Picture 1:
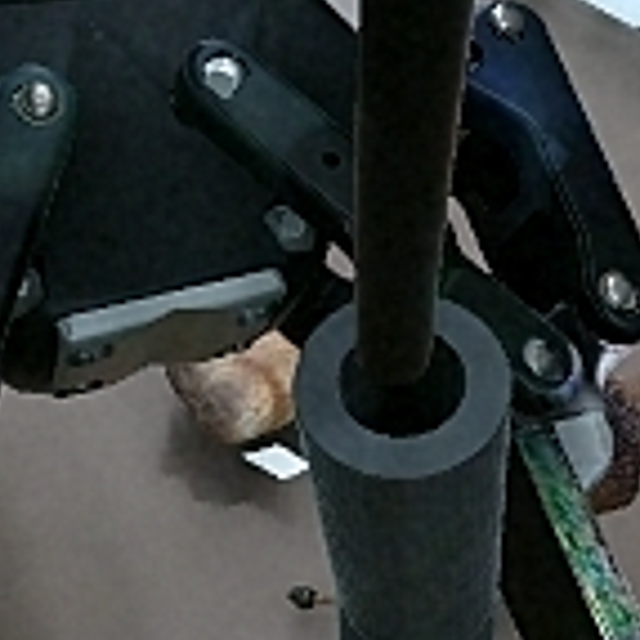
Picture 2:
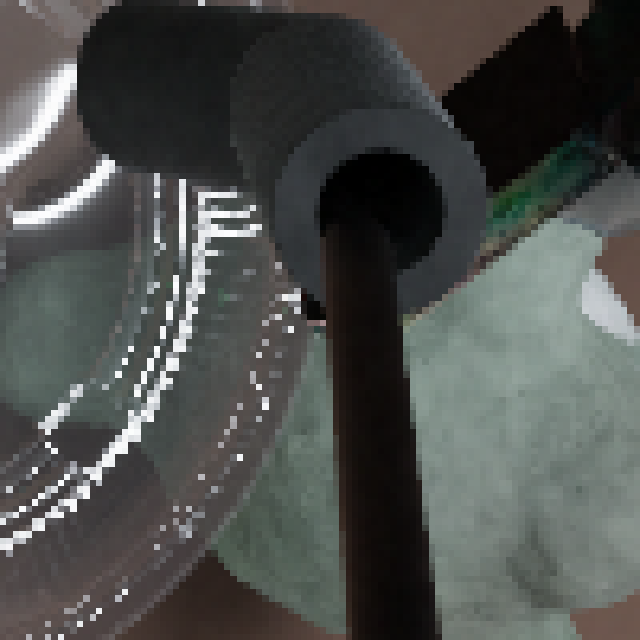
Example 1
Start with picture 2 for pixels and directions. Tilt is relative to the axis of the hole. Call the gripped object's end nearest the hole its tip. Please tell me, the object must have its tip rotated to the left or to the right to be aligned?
To the left.

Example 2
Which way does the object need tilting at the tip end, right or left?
Left

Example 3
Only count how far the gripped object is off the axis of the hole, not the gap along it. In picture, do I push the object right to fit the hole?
Yes

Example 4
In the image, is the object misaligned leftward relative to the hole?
Yes

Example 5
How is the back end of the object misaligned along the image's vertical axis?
Tilted down

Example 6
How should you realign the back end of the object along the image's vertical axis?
Tilt it up

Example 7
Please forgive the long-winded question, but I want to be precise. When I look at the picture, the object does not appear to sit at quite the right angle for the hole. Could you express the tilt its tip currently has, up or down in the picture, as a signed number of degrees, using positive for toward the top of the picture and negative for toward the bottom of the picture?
+5°

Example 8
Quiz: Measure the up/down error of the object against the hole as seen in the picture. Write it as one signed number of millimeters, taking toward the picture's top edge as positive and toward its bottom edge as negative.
-1 mm
